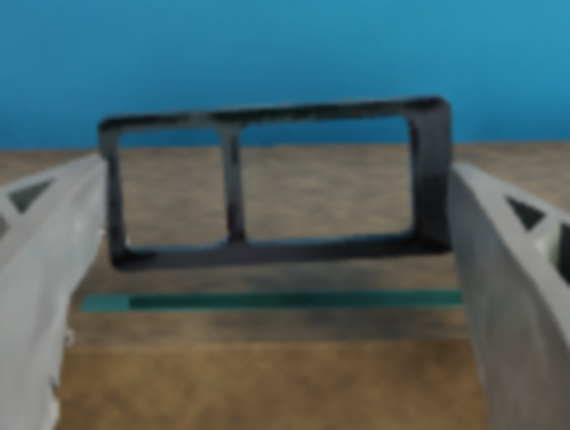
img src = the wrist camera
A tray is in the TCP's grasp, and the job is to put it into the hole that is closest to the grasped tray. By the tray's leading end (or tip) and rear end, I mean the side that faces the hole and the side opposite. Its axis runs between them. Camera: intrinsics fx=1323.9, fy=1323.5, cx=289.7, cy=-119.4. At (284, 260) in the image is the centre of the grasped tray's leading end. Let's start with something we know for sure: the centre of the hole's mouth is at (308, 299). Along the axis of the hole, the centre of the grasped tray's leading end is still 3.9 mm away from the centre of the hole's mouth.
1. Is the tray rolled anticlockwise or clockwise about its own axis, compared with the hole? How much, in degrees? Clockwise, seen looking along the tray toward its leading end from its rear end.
6° anticlockwise
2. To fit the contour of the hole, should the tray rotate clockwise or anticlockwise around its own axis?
clockwise
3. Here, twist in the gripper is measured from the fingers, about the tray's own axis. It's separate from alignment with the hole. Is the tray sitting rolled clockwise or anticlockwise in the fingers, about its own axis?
anticlockwise
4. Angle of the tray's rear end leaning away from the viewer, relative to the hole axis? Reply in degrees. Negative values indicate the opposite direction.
1
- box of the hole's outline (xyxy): [126, 290, 491, 309]
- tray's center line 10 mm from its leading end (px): (282, 151)
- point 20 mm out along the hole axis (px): (305, 82)
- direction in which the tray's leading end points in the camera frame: [0.01, 0.99, 0.12]
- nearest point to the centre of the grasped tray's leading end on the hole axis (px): (308, 257)
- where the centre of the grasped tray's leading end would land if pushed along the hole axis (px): (284, 302)
